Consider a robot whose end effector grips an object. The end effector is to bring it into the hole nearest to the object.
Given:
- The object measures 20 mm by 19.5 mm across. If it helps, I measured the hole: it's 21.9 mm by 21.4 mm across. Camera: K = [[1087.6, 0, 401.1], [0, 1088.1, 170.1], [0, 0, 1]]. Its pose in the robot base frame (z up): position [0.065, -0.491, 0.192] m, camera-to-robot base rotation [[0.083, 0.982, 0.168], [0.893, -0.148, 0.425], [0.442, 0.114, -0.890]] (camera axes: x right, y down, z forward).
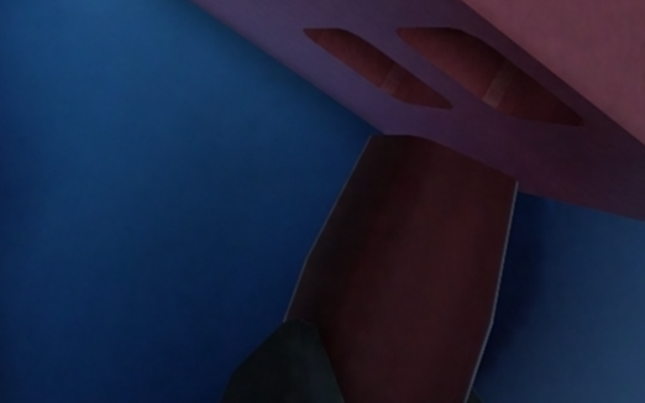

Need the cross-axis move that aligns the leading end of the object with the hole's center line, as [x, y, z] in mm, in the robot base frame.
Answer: [-0.8, -1.0, 2.0]
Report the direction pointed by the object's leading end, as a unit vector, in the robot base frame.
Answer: [-0.87, 0.49, -0.09]
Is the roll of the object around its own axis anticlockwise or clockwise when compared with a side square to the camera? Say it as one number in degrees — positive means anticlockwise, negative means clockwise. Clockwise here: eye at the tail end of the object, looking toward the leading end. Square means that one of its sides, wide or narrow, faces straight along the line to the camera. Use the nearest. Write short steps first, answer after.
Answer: Across its leading end, its midline runs from x=389, y=134 to x=494, y=181
Square to the camera, that would run from x=381, y=137 to x=505, y=180
So it's rolled about 29° clockwise
Final answer: -29
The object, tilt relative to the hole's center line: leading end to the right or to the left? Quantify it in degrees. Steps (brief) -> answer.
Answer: Leading end at x=443, y=158
20 mm back along its center line: x=389, y=311
If it were straight, that would be at x=362, y=298
The difference has a component of 30.1 px to the right
At about 8.2 px/mm, that's 30.1 / 8.2 = 3.7 mm
Its tail end leans asin(3.7 / 20) = 11° that way, so its leading end points to the left
Final answer: Left, 11°
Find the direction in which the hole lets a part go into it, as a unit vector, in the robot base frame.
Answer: [-0.78, 0.63, 0.00]
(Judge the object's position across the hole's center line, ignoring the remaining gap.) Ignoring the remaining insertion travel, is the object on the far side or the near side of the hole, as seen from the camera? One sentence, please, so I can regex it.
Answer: It is on the far side.
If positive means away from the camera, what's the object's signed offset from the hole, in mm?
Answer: +2.4 mm
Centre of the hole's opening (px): x=487, y=76
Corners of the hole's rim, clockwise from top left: x=384, y=27, x=466, y=27, x=598, y=129, x=504, y=116
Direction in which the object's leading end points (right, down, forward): [0.33, -0.93, 0.14]
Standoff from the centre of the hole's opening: 11.3 mm
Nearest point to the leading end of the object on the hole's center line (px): x=442, y=154
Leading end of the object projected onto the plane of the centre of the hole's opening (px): x=487, y=81
